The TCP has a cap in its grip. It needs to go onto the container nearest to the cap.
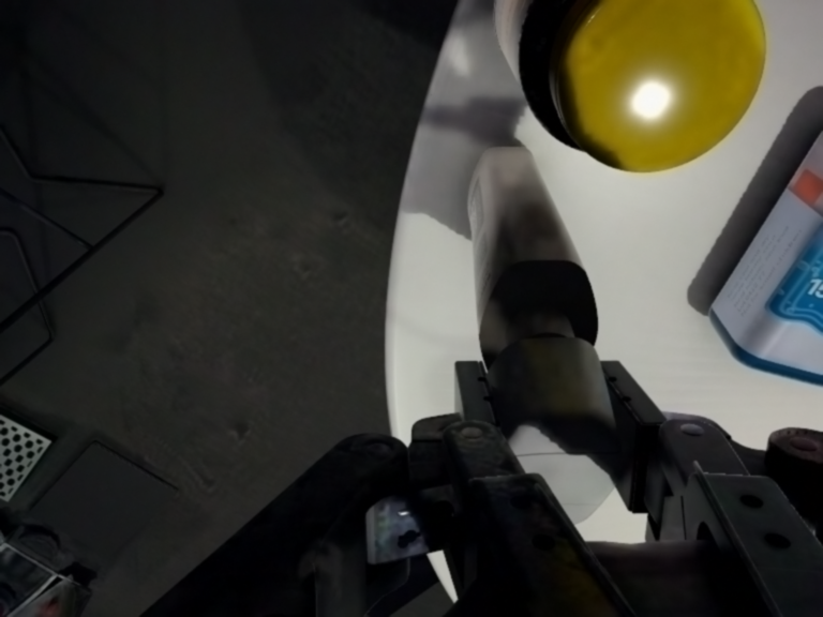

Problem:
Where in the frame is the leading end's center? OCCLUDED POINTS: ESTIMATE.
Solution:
(539, 400)
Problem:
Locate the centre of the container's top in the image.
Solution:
(546, 361)
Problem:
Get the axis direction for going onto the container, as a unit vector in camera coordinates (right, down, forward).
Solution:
[0.03, -0.53, 0.85]
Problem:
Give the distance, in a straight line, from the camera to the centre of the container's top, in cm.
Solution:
16.5 cm
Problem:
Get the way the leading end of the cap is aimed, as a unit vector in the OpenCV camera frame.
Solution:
[-0.01, -0.68, 0.73]
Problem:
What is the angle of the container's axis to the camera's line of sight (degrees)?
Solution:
38°
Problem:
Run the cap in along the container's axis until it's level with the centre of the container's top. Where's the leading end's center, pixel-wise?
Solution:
(536, 384)
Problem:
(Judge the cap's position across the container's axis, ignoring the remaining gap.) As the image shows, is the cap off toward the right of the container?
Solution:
No
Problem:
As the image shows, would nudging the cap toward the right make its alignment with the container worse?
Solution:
No
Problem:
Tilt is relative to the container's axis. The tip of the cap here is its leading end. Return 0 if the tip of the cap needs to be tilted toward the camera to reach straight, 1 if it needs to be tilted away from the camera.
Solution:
1
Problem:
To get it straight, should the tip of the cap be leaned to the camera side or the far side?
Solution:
Lean it 11° to the far side.
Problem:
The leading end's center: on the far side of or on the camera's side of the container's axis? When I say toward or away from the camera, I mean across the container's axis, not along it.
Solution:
far side
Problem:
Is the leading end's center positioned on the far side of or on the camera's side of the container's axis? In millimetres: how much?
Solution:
far side, 6.6 mm
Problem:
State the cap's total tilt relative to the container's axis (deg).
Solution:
11°
